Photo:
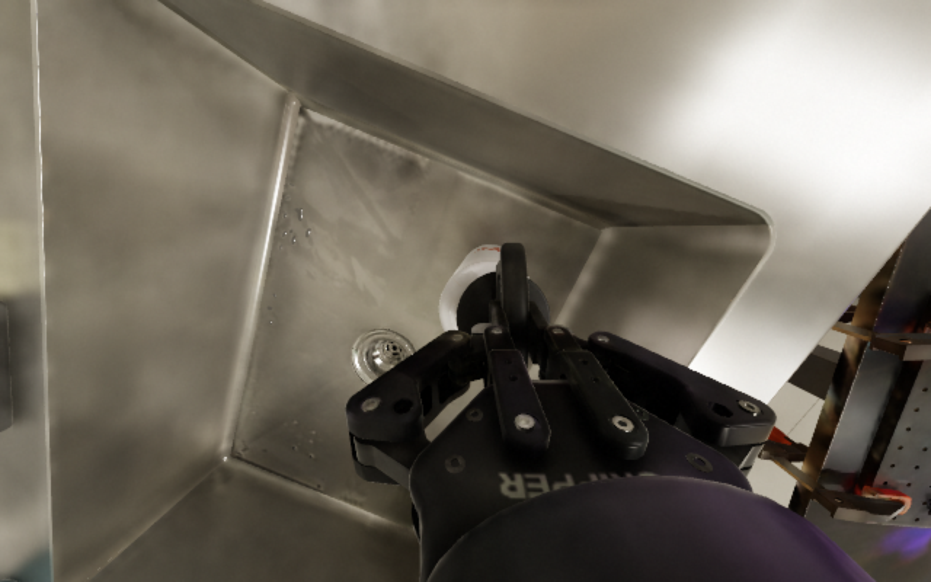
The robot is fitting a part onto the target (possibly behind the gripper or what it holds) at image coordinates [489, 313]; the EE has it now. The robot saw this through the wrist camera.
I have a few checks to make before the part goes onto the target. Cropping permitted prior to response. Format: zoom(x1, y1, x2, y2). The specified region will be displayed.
zoom(400, 210, 590, 400)
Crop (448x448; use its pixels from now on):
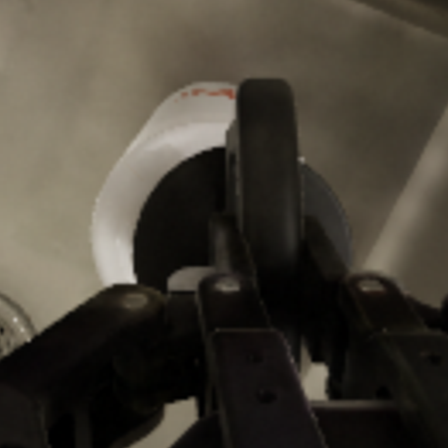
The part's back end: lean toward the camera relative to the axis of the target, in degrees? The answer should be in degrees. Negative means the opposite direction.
+17
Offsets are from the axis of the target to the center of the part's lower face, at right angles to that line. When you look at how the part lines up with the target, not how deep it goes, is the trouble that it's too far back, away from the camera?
No
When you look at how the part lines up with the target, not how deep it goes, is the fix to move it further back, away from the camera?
Yes
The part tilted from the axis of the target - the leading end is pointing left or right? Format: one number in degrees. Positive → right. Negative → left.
-7
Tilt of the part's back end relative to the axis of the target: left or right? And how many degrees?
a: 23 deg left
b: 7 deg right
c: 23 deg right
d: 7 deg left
b
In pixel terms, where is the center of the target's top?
(209,245)
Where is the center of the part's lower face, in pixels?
(233,250)
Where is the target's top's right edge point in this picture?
(328,242)
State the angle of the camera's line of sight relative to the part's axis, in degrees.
8 deg
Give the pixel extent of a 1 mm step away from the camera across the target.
2.6
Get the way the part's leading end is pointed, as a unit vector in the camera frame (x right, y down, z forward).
[-0.02, 0.05, 1.00]
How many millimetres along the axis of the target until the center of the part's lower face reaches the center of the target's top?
Hard to tell at this size: probably 1 to 27 mm. A closer look would help.
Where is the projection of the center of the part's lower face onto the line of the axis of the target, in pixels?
(209,264)
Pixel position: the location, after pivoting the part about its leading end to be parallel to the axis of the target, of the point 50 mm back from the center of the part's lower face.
(239,312)
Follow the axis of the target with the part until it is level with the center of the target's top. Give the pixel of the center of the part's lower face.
(232,232)
